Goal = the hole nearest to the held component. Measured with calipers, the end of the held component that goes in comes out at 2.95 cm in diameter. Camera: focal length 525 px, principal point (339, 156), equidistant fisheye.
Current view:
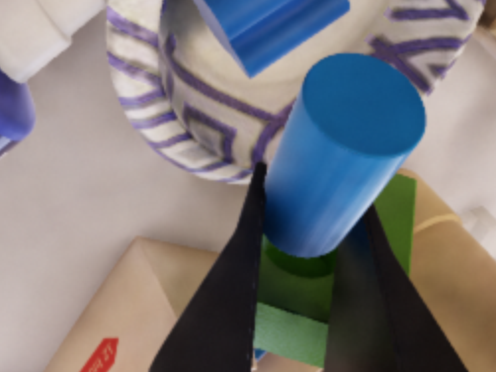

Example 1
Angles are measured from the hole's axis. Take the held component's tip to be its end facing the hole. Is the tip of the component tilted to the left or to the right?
The tip is tilted to the left.
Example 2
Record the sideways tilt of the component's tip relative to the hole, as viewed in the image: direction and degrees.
Left, 6.0°
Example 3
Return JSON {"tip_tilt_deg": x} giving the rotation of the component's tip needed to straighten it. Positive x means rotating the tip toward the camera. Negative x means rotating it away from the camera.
{"tip_tilt_deg": 18.8}
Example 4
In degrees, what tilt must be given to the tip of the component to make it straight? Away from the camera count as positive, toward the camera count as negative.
-18.8°
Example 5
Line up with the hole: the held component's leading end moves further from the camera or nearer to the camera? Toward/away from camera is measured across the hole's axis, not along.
further
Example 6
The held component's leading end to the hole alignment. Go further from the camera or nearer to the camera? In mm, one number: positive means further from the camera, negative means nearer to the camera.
+15.2
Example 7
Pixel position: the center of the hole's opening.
(303, 245)
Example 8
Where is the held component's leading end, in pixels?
(302, 214)
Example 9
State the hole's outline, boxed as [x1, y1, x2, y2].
[261, 215, 344, 278]
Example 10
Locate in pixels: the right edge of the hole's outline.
(344, 258)
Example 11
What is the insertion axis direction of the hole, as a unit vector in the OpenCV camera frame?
[-0.27, 0.77, 0.57]
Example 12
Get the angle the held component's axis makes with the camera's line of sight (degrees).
29.4
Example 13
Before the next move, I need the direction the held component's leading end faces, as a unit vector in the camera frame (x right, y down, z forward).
[-0.30, 0.52, 0.80]
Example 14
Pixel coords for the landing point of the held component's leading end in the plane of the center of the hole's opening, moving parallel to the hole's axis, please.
(283, 271)
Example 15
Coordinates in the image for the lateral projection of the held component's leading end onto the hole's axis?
(323, 188)
